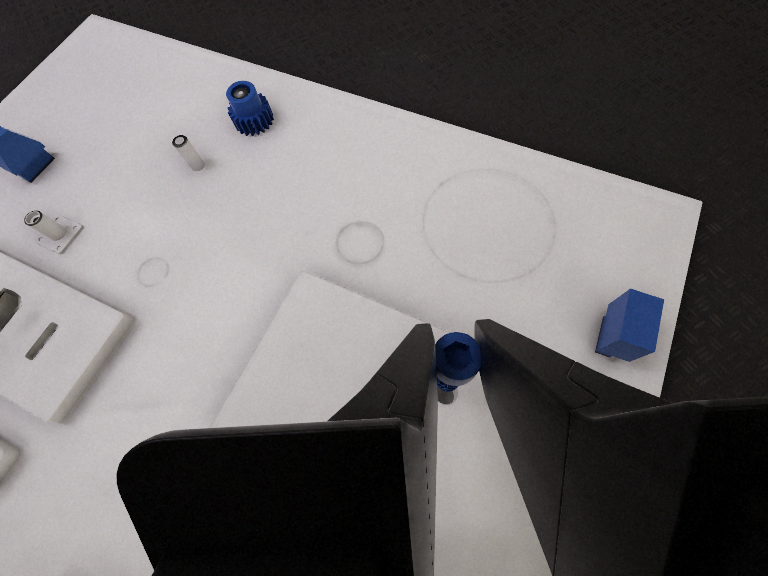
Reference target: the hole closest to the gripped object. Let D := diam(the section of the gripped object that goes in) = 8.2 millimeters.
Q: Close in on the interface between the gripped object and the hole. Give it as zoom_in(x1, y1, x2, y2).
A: zoom_in(400, 320, 500, 420)
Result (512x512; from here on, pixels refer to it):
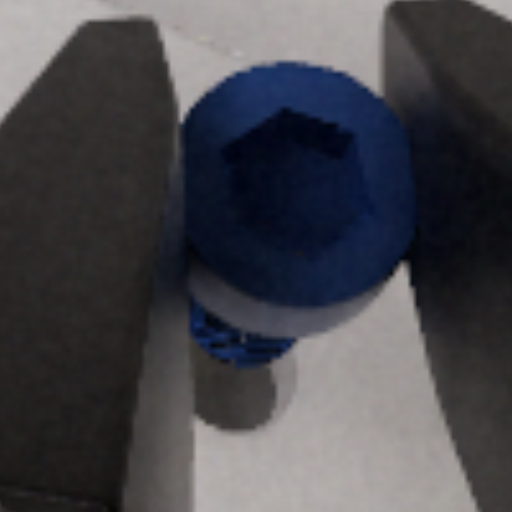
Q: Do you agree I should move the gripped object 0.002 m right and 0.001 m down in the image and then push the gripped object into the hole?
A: Not yet. Tilt the gripped object's upper end 3° down in the image, pivoting on its bottom. Then make that move, and slide it straight in.
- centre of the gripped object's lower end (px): [242, 300]
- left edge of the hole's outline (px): [172, 369]
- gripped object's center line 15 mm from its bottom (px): [268, 241]
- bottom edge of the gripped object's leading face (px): [246, 367]
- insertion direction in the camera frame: [0.06, 0.37, 0.93]
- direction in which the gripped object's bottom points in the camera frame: [0.05, 0.42, 0.91]
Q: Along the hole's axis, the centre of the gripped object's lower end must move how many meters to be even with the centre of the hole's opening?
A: Can't tell exactly from nearly end-on: about 0.020 to 0.037 m. A look from the side would help.
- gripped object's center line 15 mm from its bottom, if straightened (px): [266, 256]
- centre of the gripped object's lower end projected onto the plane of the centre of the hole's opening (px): [212, 354]
